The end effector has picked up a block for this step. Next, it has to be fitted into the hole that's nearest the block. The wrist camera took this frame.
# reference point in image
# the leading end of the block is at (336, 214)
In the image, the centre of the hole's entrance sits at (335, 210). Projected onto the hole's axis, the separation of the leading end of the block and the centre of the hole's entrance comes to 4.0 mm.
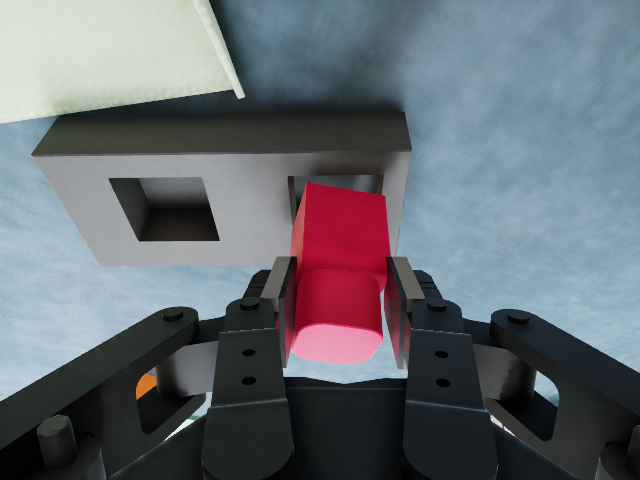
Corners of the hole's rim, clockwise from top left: (287, 175), (383, 174), (377, 240), (293, 240)
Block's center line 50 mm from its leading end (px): (336, 324)
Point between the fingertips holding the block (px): (341, 289)
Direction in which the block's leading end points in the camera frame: [0.02, -0.78, 0.62]
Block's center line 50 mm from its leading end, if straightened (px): (337, 319)
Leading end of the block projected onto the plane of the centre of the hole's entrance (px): (336, 207)

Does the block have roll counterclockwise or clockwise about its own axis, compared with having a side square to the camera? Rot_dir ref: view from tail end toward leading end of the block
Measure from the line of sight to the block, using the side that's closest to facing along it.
Clockwise

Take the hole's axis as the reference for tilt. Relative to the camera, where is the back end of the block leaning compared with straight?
Away from the camera

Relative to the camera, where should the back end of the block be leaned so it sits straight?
Toward the camera

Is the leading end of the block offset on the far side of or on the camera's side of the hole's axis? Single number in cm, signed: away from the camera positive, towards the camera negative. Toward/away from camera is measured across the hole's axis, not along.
-0.2

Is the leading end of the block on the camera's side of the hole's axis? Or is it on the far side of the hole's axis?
Camera's side

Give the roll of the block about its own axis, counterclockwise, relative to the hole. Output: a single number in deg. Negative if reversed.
-15

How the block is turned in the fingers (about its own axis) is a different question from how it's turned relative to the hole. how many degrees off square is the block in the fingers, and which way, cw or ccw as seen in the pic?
15° cw

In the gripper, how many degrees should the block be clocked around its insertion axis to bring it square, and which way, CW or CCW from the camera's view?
15° CCW
